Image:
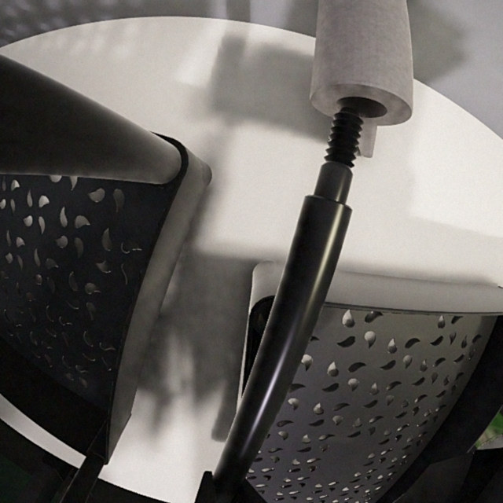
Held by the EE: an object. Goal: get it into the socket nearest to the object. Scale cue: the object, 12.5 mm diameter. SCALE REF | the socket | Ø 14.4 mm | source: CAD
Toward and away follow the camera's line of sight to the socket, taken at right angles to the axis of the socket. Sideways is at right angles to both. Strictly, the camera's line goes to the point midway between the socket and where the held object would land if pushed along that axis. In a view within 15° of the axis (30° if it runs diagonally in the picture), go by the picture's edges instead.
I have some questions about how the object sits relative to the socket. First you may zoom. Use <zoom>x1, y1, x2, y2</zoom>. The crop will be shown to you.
<zoom>240, 70, 470, 300</zoom>
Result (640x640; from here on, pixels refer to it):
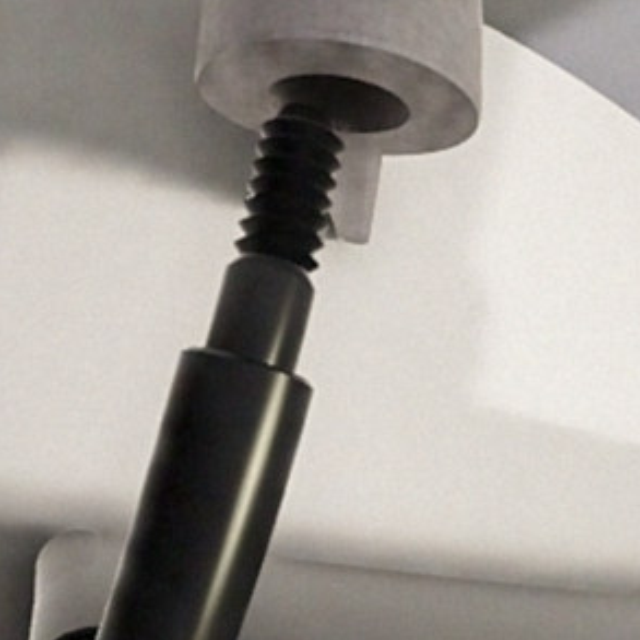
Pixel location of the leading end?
[306, 116]
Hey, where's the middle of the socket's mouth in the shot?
[337, 105]
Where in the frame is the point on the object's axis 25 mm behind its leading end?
[248, 365]
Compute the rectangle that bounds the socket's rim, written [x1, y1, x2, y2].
[265, 73, 409, 133]
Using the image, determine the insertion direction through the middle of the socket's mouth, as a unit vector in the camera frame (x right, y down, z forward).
[0.14, -0.97, -0.21]
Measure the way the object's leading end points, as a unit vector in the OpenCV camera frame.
[0.26, -0.95, -0.16]
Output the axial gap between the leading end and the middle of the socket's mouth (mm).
2.7 mm
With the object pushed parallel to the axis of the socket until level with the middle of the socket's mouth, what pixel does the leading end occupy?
[308, 91]
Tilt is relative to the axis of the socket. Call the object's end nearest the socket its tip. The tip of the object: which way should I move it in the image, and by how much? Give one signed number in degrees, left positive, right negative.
5°
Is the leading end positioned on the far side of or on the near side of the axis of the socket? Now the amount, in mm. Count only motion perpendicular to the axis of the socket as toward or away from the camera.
Near side, 2.5 mm
